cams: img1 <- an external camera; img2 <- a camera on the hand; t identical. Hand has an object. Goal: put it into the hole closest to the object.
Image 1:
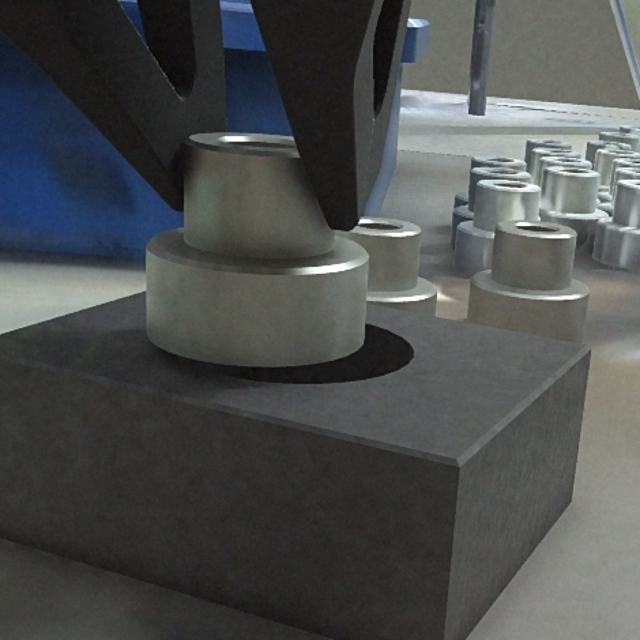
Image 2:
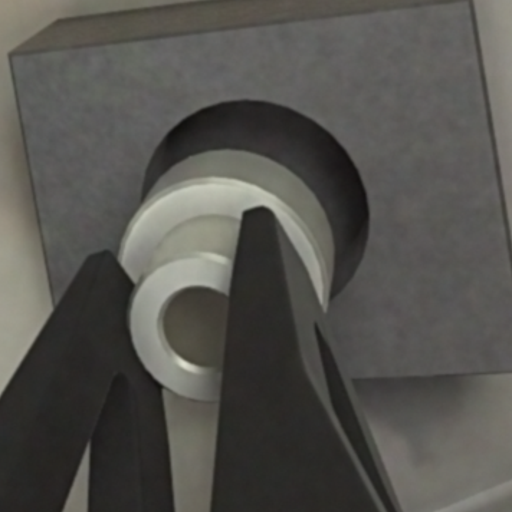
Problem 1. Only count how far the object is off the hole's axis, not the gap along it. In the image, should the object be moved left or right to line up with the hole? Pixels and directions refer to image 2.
Right
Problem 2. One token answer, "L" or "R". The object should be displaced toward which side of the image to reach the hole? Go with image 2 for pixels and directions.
R
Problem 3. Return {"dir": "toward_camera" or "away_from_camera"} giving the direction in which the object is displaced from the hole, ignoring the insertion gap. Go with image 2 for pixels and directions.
{"dir": "away_from_camera"}
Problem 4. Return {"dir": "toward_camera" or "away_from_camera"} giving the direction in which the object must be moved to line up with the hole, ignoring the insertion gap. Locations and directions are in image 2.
{"dir": "toward_camera"}
